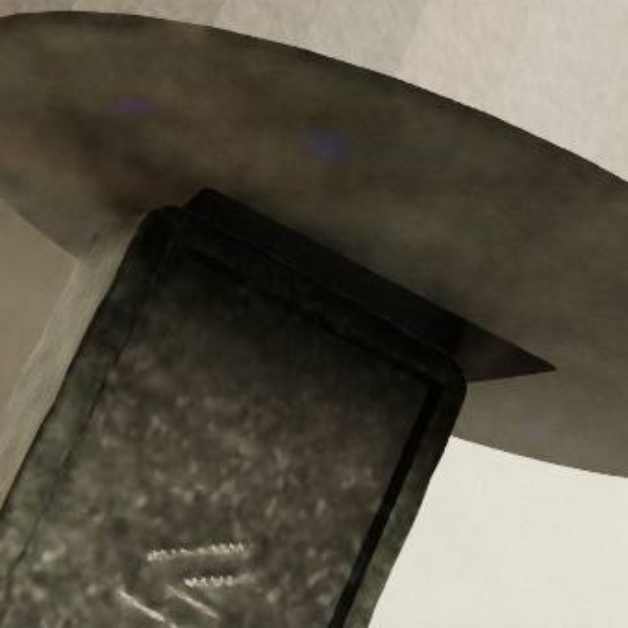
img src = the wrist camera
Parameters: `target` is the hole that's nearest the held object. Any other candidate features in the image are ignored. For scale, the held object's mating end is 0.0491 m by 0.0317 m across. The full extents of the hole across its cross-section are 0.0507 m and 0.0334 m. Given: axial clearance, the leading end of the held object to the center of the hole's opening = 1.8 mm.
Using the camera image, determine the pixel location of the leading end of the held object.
(278, 286)

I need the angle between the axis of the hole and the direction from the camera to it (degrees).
73°

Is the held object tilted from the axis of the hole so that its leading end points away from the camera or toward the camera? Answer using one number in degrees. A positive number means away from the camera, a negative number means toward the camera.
-4

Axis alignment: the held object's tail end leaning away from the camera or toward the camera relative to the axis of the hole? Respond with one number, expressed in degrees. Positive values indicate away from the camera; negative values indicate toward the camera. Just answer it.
4

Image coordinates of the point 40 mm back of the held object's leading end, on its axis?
(153, 557)

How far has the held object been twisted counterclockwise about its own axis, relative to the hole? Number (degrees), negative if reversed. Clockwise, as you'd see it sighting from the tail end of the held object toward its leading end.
-7

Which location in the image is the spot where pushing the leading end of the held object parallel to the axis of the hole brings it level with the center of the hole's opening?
(283, 274)

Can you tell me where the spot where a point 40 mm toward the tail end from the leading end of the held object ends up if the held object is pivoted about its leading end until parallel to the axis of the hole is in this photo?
(157, 559)

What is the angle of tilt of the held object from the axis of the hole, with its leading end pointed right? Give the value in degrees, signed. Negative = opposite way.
1

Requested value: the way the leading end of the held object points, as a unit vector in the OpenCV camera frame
[0.43, -0.89, 0.15]

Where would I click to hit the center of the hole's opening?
(338, 299)
